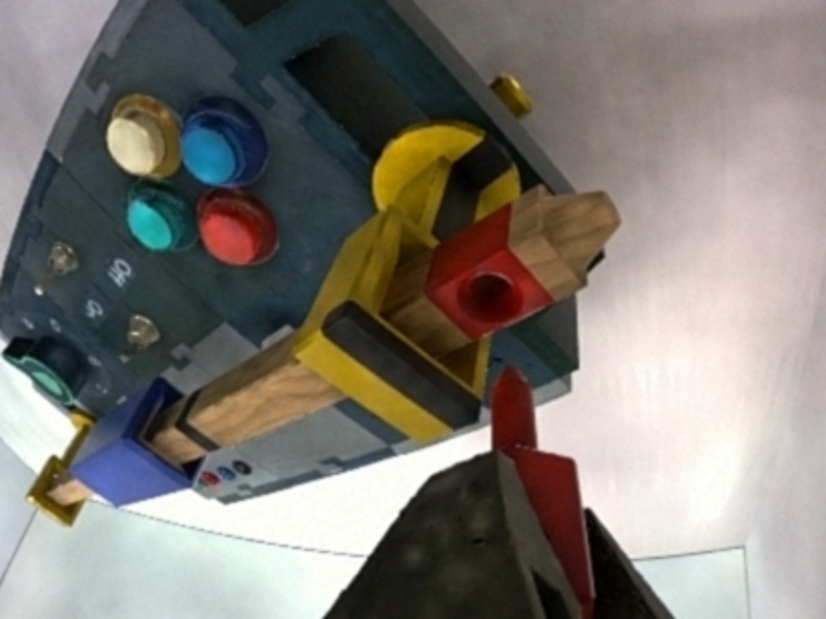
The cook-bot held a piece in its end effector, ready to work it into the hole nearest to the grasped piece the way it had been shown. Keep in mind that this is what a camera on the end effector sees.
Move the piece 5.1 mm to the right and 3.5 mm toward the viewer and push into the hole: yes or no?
No. That move goes the wrong way. Tilt the piece's tail end 6° to the left and 5° away from the viewer, pivoting on its leading end. Shift the piece 5.1 mm to the left and 3.5 mm toward the viewer. Then guide it straight in.

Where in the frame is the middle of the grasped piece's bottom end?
(510, 372)

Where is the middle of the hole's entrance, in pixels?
(489, 298)

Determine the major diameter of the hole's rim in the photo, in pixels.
61 px

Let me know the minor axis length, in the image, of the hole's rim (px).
45 px

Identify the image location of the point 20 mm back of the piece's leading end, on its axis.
(515, 467)

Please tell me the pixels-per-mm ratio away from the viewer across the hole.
4.0

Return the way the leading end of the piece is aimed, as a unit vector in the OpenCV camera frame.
[0.01, -0.50, 0.86]

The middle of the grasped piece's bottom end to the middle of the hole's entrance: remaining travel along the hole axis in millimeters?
14.5 mm

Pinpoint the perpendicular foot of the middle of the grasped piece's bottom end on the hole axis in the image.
(481, 356)

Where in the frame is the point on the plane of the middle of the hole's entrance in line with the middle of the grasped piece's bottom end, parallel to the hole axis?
(515, 315)
